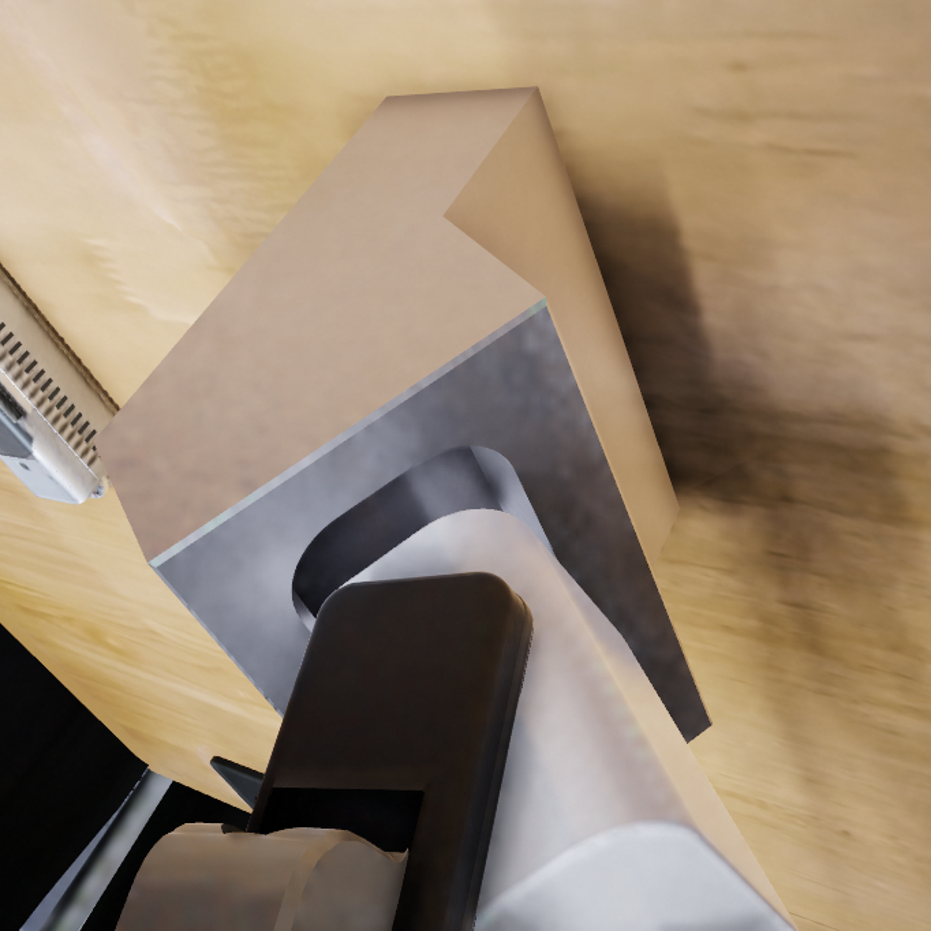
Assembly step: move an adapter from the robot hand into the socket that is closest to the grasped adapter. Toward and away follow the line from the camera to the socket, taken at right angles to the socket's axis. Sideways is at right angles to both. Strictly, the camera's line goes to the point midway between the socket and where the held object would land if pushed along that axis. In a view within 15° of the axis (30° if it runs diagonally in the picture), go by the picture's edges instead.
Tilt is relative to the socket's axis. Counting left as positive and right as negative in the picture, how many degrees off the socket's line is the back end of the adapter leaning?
9.6°

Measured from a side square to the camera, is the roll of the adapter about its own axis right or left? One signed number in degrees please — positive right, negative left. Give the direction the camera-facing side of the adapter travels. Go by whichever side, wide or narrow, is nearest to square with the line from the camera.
-14.5

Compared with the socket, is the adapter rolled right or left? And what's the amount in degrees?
10.1° left

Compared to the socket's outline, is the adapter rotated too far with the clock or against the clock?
against

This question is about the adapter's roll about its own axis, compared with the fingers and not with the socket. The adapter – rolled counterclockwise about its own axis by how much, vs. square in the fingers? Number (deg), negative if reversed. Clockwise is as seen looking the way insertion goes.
1.4

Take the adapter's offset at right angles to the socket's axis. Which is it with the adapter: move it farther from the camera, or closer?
Move it closer to the camera, 3.6 mm.

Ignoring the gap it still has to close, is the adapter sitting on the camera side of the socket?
No

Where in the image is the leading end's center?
[480, 647]

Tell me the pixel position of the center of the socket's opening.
[447, 606]

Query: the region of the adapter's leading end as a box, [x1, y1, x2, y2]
[316, 508, 625, 764]

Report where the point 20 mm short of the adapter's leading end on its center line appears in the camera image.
[540, 781]

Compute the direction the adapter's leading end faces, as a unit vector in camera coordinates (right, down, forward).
[-0.30, -0.54, 0.79]

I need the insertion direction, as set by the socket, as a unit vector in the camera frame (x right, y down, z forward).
[-0.46, -0.48, 0.75]

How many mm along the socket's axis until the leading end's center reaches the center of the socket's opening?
5.0 mm

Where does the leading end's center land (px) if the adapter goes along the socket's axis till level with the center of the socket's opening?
[460, 621]
